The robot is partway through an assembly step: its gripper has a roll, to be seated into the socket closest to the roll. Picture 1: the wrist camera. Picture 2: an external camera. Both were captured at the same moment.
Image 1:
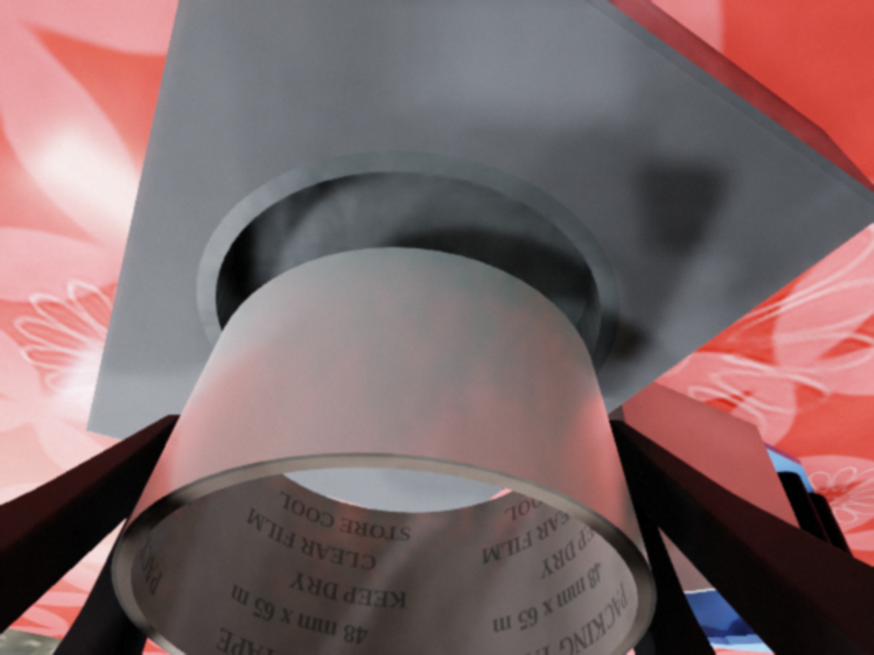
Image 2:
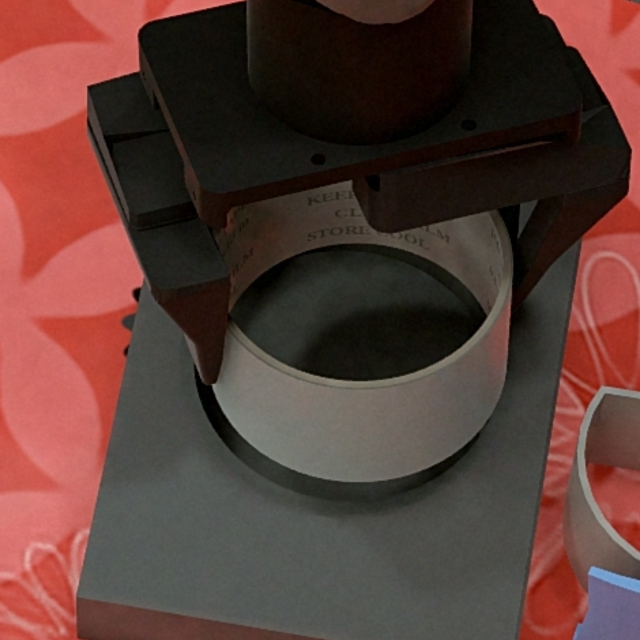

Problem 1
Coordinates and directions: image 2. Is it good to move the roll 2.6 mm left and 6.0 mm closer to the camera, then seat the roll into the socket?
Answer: No. That move goes the wrong way. Tilt the roll's back end 3° right and 7° closer to the camera, pivoting on its leading end. Move the roll 2.6 mm left and 6.0 mm farther from the camera. Then guide it straight in.
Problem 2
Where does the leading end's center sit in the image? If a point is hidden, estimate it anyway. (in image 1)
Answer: (404, 410)
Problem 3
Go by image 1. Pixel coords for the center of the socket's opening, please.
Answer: (408, 337)
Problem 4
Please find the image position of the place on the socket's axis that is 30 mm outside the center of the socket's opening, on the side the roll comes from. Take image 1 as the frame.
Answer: (399, 451)
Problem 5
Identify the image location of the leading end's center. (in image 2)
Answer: (357, 356)
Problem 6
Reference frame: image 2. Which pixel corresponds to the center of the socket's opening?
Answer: (347, 361)
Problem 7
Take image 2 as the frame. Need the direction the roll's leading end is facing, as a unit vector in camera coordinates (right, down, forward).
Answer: [0.00, 0.55, 0.83]
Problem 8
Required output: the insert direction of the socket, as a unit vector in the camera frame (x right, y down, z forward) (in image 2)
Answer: [-0.04, 0.44, 0.90]
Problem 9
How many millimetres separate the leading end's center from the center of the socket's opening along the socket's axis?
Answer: 15.8 mm
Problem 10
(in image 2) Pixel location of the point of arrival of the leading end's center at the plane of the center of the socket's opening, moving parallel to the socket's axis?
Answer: (354, 381)
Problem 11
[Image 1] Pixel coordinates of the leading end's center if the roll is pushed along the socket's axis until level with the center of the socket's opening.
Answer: (408, 356)
